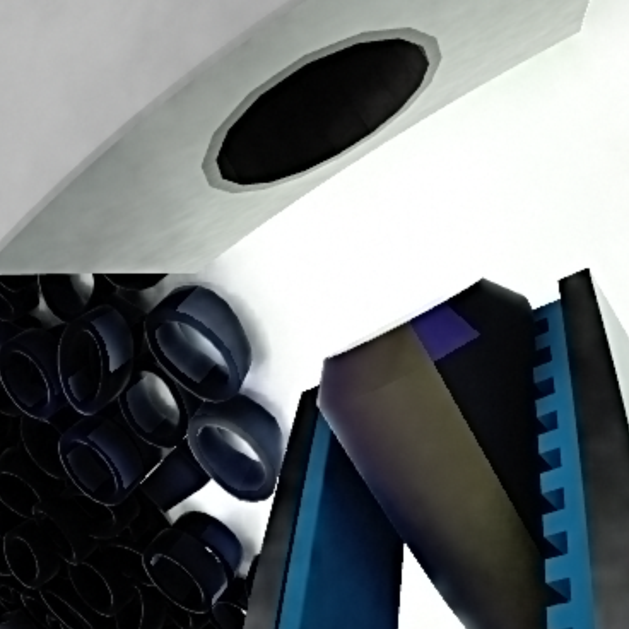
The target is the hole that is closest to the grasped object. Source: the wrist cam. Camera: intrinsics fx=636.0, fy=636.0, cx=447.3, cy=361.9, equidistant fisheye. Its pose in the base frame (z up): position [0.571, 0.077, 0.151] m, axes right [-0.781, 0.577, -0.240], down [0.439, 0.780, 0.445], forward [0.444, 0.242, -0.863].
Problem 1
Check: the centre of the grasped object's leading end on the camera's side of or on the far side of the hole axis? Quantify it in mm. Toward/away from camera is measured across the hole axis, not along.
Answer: 4 mm to the camera's side

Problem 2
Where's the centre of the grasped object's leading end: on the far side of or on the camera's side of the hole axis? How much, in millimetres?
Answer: 4 mm to the camera's side

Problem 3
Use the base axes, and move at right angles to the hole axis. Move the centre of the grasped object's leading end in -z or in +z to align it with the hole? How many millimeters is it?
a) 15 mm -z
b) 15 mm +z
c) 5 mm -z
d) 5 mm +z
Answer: c

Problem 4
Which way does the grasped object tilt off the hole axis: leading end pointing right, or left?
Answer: Right

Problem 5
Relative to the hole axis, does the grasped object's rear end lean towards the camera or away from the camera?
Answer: Away

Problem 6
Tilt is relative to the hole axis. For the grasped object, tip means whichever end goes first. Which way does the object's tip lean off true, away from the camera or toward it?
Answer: Toward

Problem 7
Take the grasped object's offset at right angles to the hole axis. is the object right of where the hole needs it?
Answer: no

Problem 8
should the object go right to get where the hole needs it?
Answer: yes

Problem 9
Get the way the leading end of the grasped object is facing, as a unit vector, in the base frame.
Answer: [-0.08, -0.99, -0.14]

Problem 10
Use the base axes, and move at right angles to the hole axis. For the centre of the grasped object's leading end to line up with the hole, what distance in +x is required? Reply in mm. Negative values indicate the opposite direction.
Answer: -2

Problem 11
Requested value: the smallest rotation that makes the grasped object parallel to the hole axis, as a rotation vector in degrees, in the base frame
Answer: [3, -1, 4]
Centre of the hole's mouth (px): (326, 117)
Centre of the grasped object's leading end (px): (400, 314)
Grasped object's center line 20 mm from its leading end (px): (486, 468)
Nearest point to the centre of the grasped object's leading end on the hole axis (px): (434, 295)
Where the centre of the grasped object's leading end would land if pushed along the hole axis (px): (287, 126)
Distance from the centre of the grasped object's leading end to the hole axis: 6 mm
